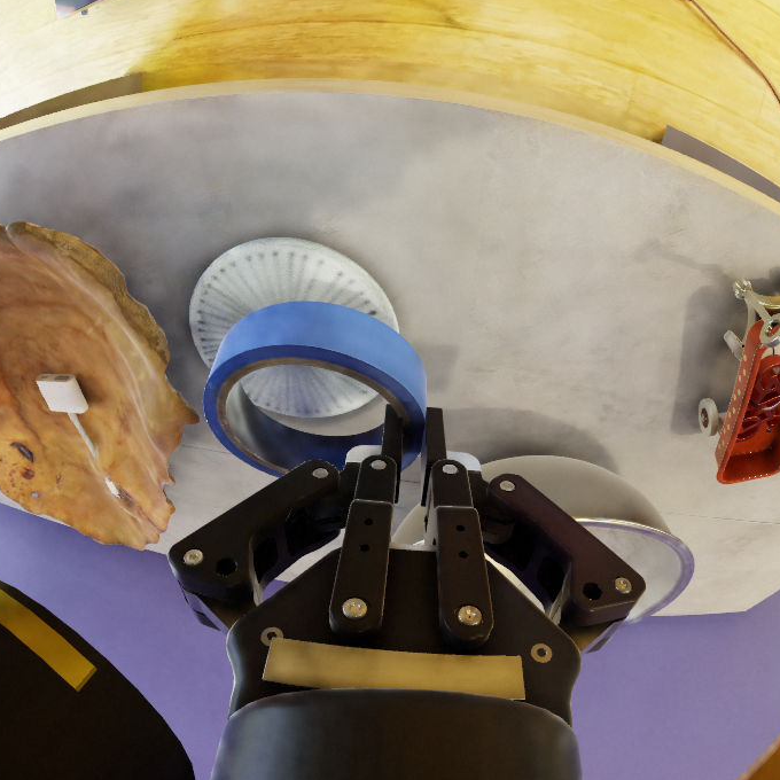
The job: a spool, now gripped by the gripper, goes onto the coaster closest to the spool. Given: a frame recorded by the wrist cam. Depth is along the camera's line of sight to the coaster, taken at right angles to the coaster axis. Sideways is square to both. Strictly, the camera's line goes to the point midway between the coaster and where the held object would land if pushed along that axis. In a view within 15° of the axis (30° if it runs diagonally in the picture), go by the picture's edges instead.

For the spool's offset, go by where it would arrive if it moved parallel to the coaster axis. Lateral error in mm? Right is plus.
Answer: 20.5 mm
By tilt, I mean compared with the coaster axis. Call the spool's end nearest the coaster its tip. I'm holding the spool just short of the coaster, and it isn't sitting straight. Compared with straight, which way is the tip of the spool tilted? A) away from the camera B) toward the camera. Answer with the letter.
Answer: B
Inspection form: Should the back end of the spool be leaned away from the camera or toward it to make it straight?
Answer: The back end should be leaned 4° toward the camera.
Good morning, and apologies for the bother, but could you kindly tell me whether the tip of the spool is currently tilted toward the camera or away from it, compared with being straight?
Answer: Toward
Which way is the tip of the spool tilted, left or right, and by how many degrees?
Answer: Left, 5 degrees
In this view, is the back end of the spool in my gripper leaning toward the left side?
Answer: No
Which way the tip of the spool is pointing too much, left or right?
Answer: It points too much to the left.
